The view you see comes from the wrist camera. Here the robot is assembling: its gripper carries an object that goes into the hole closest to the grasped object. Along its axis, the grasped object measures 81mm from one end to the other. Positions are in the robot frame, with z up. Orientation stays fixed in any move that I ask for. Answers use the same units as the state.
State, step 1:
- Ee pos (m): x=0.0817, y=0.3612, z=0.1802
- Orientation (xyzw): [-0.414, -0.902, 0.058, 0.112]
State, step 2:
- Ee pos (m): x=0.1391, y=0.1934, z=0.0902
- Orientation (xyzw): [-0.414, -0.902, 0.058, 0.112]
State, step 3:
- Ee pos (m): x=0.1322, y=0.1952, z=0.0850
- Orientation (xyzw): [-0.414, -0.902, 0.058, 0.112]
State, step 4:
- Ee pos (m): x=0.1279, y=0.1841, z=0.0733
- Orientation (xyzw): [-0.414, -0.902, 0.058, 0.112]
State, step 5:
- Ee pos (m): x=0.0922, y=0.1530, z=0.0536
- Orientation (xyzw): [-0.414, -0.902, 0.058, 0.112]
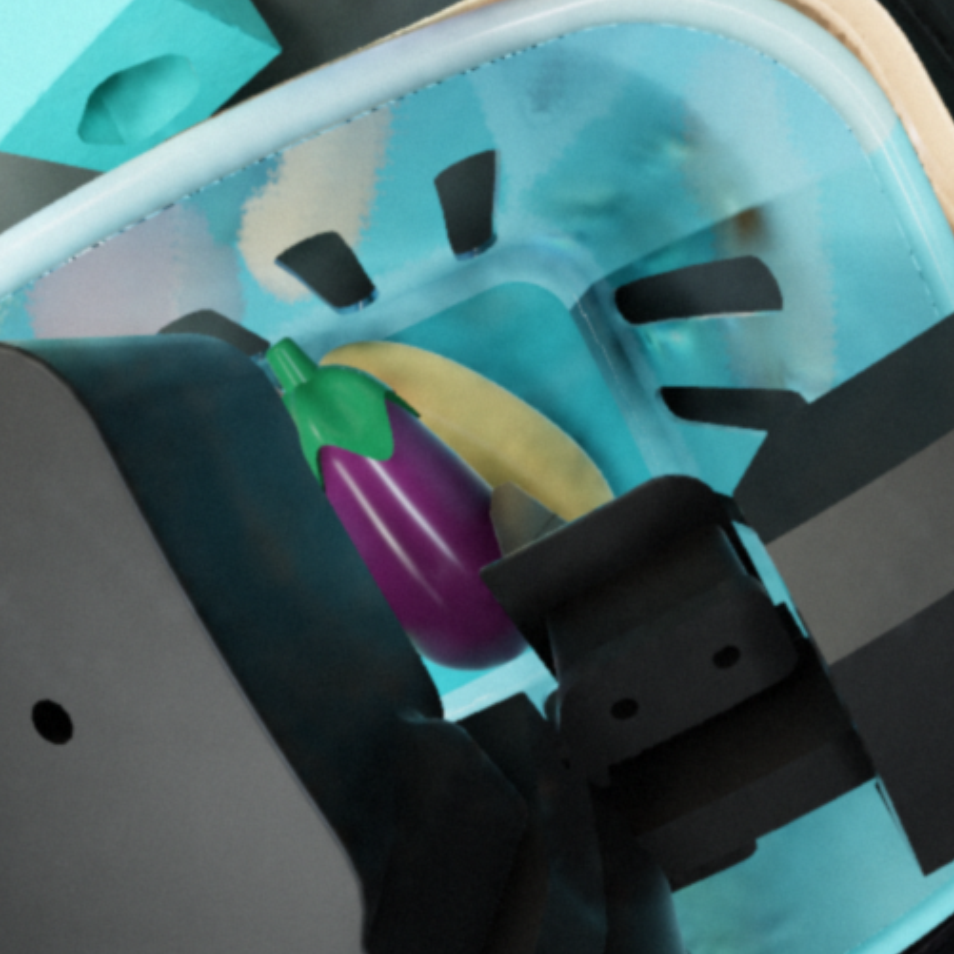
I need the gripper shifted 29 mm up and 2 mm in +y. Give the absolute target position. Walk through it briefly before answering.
Now at x=0.0922, y=0.1530, z=0.0536
Move by x=0.0000, y=0.0020, z=0.0290
x: 0.0922 + 0.0000 = 0.0922
y: 0.1530 + 0.0020 = 0.1550
z: 0.0536 + 0.0290 = 0.0826
=> x=0.0922, y=0.1550, z=0.0826

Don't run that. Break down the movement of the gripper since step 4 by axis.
x=-0.0357, y=-0.0311, z=-0.0197
